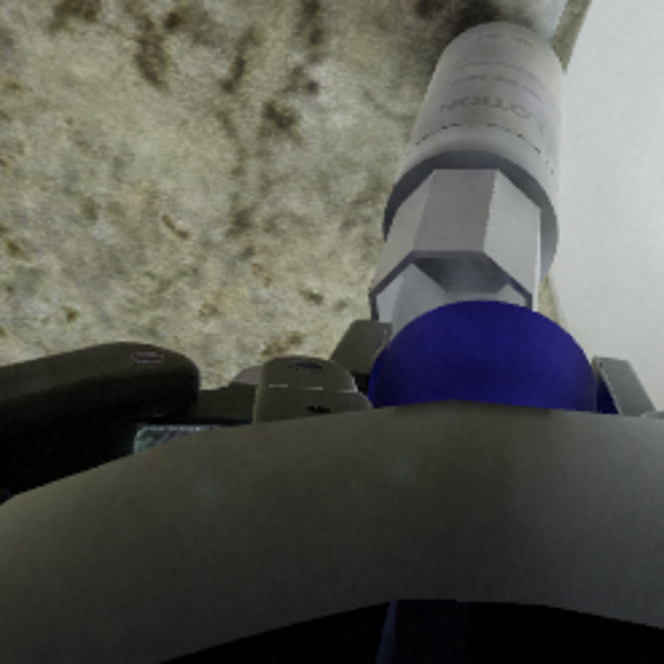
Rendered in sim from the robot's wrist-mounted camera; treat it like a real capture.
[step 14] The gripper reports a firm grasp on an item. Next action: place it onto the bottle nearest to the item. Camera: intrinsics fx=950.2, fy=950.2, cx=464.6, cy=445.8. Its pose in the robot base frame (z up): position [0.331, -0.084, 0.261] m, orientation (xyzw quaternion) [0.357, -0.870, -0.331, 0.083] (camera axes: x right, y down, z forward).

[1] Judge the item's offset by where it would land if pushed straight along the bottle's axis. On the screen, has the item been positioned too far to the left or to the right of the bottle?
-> It has been positioned too far to the right.
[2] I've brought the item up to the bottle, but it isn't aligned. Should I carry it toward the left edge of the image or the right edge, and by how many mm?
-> The left edge, 7.4 mm
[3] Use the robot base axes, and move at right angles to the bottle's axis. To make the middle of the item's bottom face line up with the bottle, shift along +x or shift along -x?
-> +x
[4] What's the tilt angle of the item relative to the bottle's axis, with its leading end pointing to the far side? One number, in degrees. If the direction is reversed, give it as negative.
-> 1
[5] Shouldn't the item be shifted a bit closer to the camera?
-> Yes
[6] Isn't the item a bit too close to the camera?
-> No
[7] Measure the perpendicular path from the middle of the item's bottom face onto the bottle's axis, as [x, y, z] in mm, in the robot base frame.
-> [7.8, 1.9, 0.0]
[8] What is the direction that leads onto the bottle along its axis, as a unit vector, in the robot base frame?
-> [0.00, 0.00, -1.00]
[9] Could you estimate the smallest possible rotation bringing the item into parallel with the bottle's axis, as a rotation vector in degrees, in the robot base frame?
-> [-1, 0, 0]
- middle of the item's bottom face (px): (485, 396)
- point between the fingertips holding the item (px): (482, 395)
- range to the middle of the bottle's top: 16.6 cm
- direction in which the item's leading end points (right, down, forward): [0.08, -0.63, 0.77]
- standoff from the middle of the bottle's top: 14.8 mm
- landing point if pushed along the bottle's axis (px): (491, 346)
